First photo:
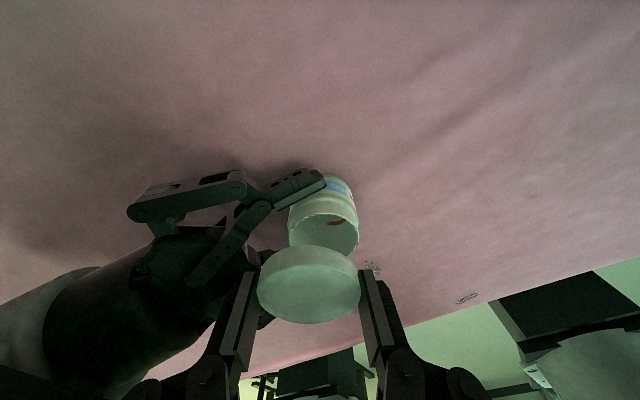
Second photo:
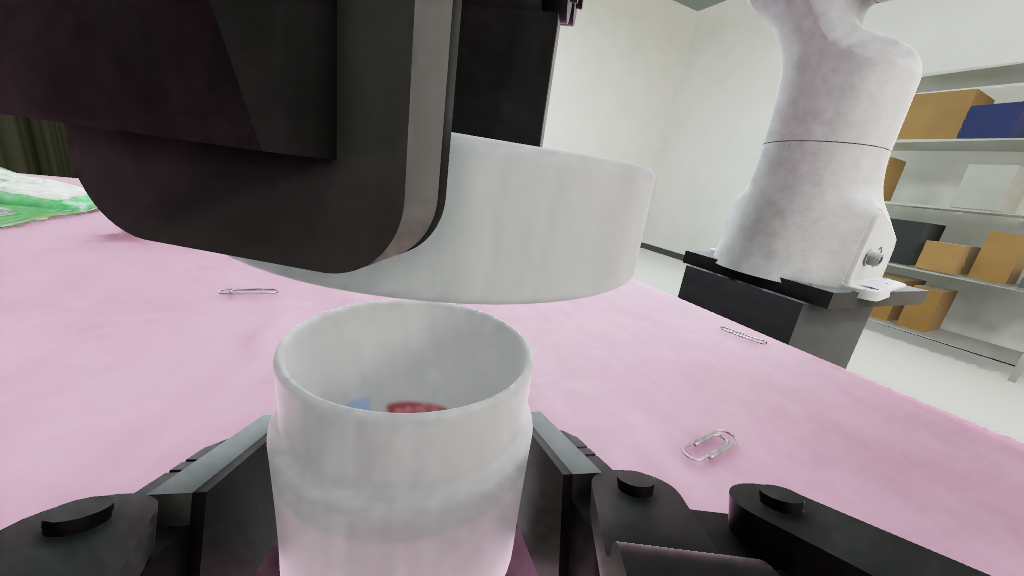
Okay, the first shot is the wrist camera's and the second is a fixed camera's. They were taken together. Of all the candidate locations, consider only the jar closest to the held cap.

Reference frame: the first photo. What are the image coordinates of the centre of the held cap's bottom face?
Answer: [309, 276]
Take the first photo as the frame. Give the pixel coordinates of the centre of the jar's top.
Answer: [323, 240]
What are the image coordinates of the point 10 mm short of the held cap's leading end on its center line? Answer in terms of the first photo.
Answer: [308, 293]
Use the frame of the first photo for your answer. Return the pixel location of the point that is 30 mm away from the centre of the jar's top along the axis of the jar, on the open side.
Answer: [324, 282]
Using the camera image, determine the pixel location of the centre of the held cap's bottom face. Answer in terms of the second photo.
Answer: [442, 240]
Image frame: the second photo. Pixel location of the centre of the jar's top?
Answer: [413, 340]
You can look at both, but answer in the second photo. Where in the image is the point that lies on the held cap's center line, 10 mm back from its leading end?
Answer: [449, 170]
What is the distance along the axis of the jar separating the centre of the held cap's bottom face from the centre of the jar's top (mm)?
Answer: 21.5
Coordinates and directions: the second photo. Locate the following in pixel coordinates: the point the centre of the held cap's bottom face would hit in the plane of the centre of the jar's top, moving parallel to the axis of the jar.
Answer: [433, 369]
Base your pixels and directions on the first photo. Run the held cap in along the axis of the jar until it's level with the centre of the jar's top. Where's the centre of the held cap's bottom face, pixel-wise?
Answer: [310, 248]
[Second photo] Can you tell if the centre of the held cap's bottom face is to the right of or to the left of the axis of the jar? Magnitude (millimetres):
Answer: 3.7 mm right
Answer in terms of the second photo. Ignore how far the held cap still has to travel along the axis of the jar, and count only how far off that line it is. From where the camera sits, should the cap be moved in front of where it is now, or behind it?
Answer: behind
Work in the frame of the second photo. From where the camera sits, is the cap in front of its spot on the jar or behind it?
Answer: in front
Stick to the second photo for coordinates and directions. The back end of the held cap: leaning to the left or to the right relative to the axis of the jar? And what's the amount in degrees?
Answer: 0.6° right
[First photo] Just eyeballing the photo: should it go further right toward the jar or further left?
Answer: It should go further right.
